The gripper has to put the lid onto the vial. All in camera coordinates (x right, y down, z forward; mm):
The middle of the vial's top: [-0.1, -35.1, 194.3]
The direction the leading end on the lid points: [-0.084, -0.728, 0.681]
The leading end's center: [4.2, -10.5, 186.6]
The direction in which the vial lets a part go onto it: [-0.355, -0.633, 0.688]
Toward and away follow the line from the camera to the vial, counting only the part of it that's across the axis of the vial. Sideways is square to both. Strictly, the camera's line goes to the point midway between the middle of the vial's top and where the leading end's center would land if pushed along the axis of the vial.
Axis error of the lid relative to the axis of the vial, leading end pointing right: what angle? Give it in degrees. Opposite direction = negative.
16

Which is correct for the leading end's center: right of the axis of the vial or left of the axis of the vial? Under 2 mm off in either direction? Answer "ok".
left

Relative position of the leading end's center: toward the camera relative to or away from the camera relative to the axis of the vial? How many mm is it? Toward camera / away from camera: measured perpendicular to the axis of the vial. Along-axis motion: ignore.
away, 10 mm
